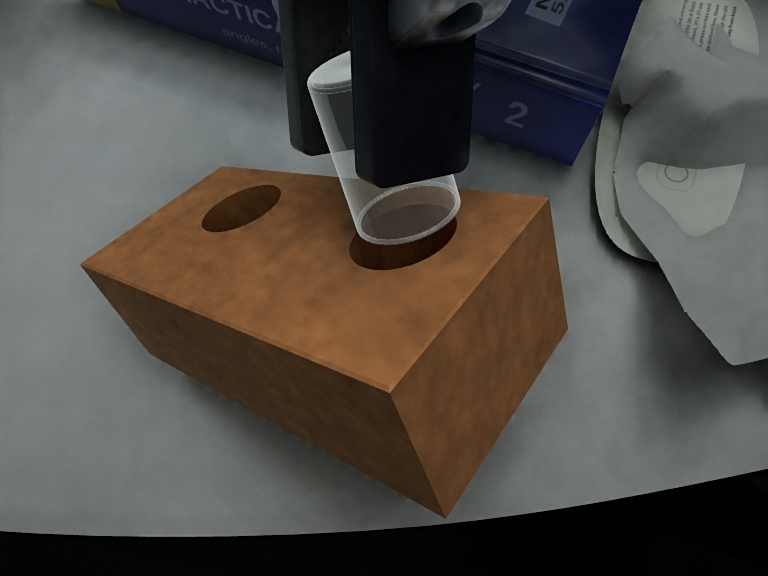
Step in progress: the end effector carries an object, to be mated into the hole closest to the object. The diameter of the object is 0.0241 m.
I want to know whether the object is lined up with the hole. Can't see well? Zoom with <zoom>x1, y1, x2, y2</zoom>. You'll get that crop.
<zoom>320, 120, 520, 320</zoom>
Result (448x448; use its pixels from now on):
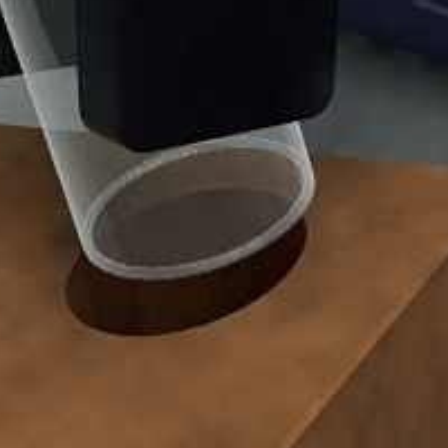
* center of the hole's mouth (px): (183, 257)
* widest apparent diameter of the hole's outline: 251 px
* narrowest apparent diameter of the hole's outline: 130 px
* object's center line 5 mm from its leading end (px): (183, 165)
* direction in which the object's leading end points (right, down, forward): [0.29, 0.76, 0.59]
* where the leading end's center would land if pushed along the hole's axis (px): (202, 226)

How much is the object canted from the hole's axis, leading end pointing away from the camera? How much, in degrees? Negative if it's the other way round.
0

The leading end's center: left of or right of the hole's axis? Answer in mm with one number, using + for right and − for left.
3

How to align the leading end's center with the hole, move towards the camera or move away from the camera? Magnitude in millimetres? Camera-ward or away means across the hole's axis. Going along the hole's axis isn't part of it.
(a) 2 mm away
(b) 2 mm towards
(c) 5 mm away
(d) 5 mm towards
d

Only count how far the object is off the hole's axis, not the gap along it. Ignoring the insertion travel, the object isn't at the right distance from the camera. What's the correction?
Bring it closer to the camera.
